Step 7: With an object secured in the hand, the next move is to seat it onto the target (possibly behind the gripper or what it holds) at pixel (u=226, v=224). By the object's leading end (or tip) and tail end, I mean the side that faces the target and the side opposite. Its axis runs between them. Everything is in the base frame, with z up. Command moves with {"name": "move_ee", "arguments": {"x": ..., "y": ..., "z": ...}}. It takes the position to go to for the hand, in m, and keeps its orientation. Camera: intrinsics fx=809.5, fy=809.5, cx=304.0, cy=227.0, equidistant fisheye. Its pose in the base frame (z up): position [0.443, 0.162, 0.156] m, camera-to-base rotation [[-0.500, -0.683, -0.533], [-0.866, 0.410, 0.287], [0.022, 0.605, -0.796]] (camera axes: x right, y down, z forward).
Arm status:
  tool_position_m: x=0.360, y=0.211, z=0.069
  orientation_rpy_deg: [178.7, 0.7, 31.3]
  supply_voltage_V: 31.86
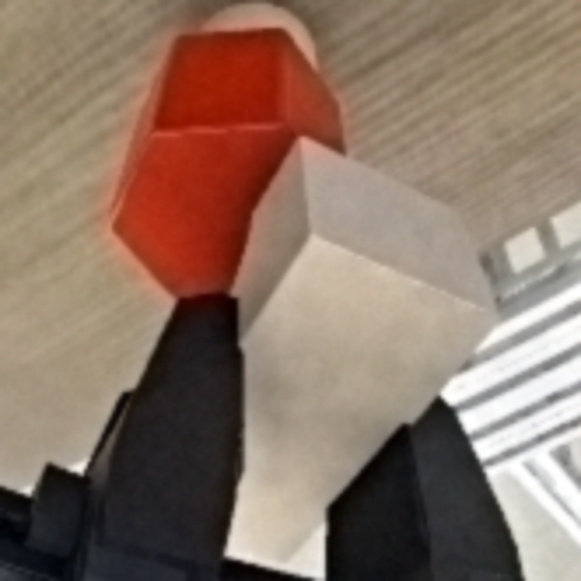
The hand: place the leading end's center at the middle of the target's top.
{"name": "move_ee", "arguments": {"x": 0.375, "y": 0.215, "z": 0.057}}
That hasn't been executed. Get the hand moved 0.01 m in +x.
{"name": "move_ee", "arguments": {"x": 0.370, "y": 0.211, "z": 0.069}}
